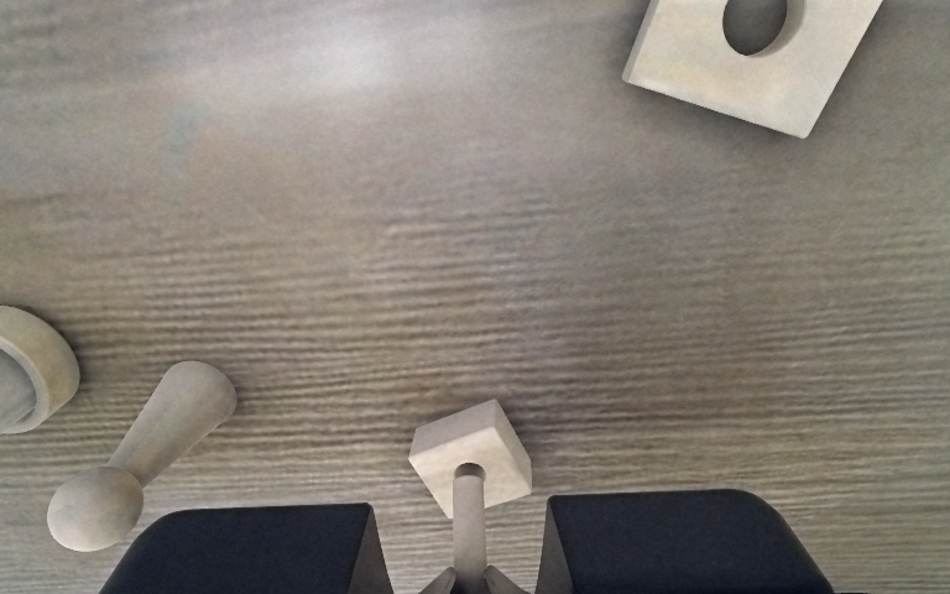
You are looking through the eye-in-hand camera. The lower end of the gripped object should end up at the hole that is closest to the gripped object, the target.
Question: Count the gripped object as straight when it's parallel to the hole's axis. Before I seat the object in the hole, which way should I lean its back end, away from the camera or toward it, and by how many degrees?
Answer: Toward the camera, by 26 degrees.
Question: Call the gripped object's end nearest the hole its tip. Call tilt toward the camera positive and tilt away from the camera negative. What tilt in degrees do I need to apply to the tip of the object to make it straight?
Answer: -26°
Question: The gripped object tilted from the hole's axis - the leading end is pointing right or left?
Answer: Left
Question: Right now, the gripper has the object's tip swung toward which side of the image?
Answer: Left
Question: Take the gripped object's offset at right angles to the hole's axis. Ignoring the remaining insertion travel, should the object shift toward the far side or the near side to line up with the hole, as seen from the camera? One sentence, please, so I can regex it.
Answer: It should shift toward the far side.
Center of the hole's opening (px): [470, 475]
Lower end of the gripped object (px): [467, 480]
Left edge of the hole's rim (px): [454, 474]
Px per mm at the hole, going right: 3.2
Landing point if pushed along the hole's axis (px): [470, 452]
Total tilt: 27°
